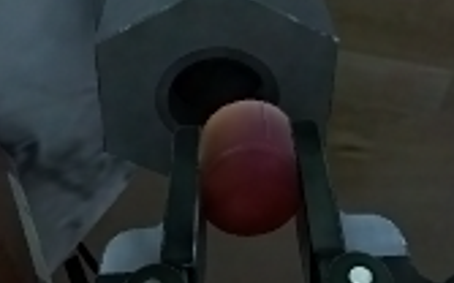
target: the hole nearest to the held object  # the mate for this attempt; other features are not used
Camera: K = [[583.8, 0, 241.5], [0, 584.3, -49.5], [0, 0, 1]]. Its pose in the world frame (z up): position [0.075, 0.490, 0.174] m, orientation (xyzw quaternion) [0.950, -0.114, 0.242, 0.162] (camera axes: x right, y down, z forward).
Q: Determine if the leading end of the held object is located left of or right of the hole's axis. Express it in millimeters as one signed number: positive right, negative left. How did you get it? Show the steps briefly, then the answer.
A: Leading end at (247, 142), hole at (217, 99)
Gap along the axis ≈ 18.7 mm
Pushed straight in, it lands at (243, 95)
Its miss has a component of 25.9 px right
Scale that way ≈ 3.5 px/mm
Offset = 25.9 / 3.5 = 7.4 mm
Answer: +7.4
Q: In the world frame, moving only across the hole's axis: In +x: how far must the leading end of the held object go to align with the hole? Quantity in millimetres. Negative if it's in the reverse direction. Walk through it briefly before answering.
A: Move right ≈ -7.4 mm, along [0.89, -0.09, 0.45]
Move away from the camera ≈ 0.6 mm, along [-0.05, -0.99, -0.10]
x: -7.4 × 0.89 + 0.6 × -0.05 = -6.6 mm
Answer: -6.6
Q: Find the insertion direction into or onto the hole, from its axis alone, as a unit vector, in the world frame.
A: [0.45, 0.07, -0.89]
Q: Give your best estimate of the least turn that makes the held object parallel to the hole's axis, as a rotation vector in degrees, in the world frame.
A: [8, -1, 4]
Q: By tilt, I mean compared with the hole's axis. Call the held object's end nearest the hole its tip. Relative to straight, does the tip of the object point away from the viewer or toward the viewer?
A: away
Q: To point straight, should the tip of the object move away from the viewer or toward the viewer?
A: toward
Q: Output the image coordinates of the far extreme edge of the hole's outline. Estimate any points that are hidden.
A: (220, 137)
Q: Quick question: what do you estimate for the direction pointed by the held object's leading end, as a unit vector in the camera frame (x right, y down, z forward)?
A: [-0.05, -0.28, 0.96]
